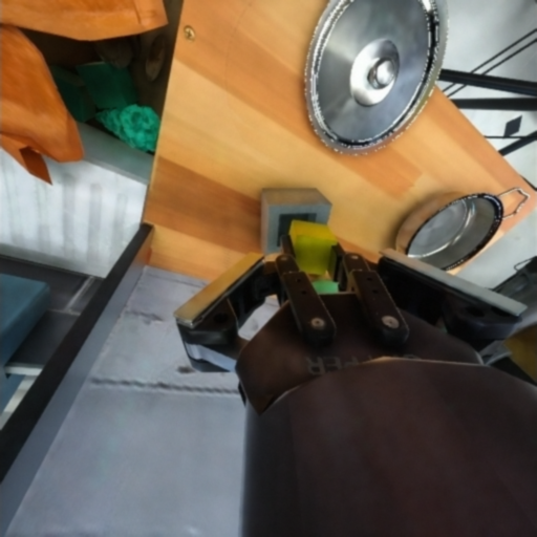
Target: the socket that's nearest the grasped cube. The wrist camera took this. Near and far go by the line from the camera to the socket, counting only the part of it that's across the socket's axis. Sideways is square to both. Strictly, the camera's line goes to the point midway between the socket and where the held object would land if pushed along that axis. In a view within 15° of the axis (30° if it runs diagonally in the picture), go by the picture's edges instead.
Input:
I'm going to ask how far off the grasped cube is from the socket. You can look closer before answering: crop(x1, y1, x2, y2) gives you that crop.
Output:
crop(250, 190, 360, 300)
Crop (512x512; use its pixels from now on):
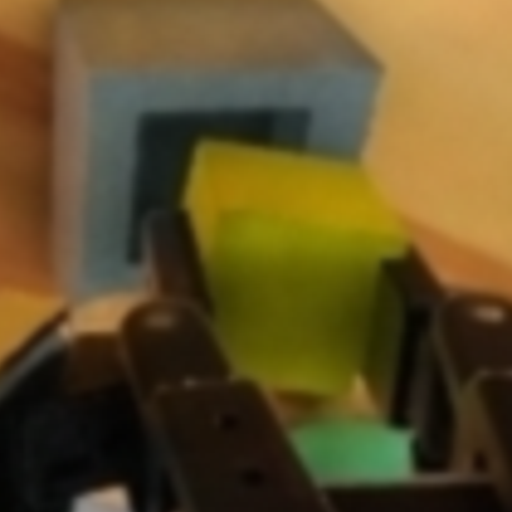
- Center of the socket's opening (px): [215, 190]
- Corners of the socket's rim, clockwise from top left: [138, 111], [313, 107], [283, 259], [126, 265]
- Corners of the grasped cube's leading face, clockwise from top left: [198, 135], [365, 163], [314, 310], [161, 287]
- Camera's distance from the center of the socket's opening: 18.0 cm
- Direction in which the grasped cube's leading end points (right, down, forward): [-0.01, -0.55, 0.84]
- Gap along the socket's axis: 7.6 mm
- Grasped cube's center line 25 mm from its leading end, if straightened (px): [304, 308]
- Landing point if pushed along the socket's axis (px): [248, 206]

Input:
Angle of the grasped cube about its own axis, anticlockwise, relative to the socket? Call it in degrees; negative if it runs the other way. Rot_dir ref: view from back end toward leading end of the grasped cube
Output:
-8

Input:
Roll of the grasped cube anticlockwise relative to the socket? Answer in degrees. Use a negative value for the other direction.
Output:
-8

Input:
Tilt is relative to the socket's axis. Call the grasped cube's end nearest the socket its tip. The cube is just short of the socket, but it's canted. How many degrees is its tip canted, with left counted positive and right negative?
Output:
-4°

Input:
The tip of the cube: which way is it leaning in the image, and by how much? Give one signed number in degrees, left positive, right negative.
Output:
-4°

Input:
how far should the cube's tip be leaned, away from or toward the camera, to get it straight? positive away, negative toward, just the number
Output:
-8°

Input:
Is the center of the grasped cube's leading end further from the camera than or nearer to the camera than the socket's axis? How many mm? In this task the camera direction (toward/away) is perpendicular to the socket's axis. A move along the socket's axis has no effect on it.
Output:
Further, 6.5 mm

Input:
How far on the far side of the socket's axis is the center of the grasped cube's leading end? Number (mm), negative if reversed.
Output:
6.5

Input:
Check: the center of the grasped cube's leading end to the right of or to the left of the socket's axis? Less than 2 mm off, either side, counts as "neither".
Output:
Right

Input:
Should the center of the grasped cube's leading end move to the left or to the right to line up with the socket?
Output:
Left

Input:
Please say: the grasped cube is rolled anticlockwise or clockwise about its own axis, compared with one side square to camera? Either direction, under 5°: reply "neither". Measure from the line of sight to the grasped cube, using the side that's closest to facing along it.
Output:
Clockwise
